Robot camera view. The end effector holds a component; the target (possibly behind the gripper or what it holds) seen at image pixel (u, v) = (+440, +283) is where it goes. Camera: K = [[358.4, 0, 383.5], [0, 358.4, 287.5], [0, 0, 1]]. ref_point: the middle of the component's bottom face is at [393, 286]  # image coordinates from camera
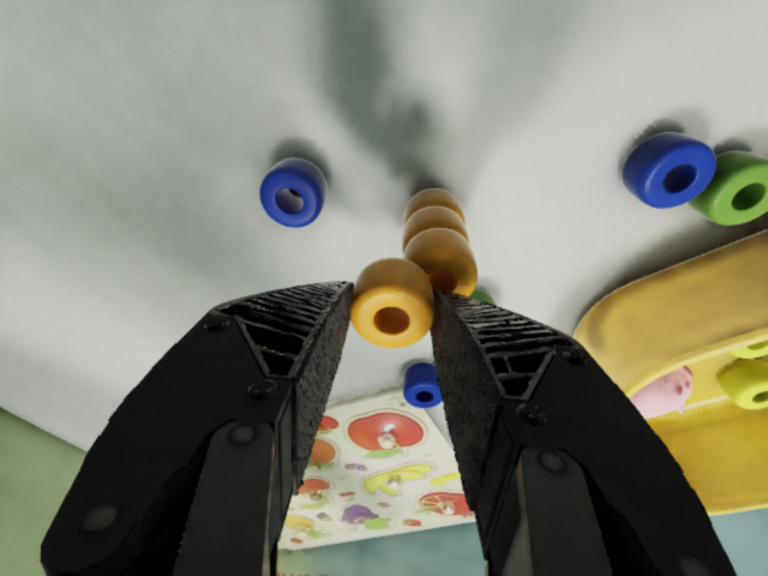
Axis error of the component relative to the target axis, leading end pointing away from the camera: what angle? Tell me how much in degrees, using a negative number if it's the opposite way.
1

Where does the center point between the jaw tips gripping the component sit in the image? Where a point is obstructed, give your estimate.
[392, 297]

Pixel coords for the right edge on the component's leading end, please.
[429, 284]

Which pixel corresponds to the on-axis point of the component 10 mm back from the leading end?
[392, 303]

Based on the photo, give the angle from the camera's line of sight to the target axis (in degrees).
36

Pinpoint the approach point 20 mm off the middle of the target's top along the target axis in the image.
[445, 320]

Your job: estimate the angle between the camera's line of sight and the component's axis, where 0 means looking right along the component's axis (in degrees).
36

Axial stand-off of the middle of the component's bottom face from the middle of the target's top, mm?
1.1 mm

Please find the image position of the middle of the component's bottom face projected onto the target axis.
[440, 285]

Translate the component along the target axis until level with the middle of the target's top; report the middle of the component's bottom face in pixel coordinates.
[393, 284]
